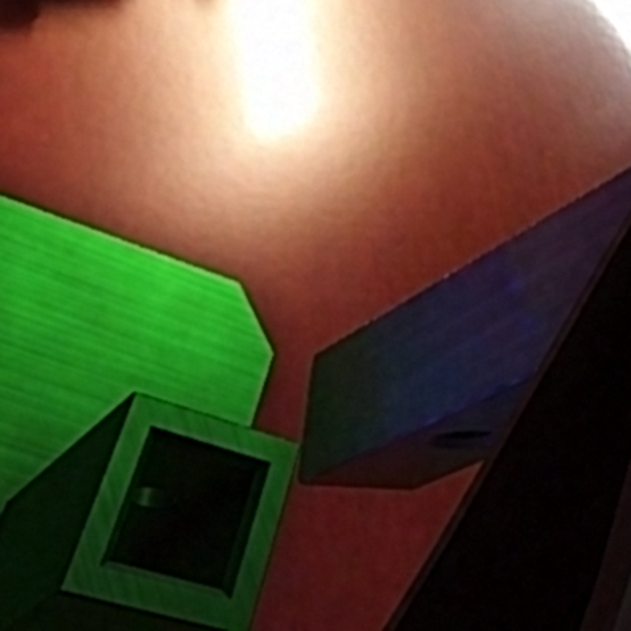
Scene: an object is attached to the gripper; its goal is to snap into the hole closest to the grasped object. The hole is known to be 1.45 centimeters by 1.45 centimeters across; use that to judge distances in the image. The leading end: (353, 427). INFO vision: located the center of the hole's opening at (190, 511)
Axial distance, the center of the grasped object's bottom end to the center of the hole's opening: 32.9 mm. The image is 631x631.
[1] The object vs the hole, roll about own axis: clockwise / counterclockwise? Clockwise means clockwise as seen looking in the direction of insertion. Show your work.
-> Across its leading end, its midline runs from (346, 488) to (359, 369)
Matched to the hole, that would run from (335, 486) to (369, 371)
So it's rolled about 12° counterclockwise
Answer: counterclockwise

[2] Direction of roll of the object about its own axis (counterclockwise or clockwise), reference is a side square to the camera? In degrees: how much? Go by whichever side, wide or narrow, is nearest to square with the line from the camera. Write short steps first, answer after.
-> Across its leading end, its midline runs from (346, 488) to (359, 369)
Square to the camera, that would run from (372, 482) to (334, 373)
So it's rolled about 28° clockwise
Answer: clockwise, 28°

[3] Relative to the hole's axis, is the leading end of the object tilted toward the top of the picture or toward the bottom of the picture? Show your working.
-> Leading end at (353, 427)
30 mm back along its center line: (483, 361)
If it were straight, that would be at (491, 330)
The difference has a component of 31.6 px toward the bottom of the picture
At about 9.2 px/mm, that's 31.6 / 9.2 = 3.4 mm
Its tail end leans asin(3.4 / 30) = 7° that way, so its leading end points toward the top of the picture
Answer: up
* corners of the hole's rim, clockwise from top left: (153, 431), (265, 465), (227, 593), (105, 562)
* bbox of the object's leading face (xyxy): [291, 364, 408, 490]
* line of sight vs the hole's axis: 26°
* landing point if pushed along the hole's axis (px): (227, 515)
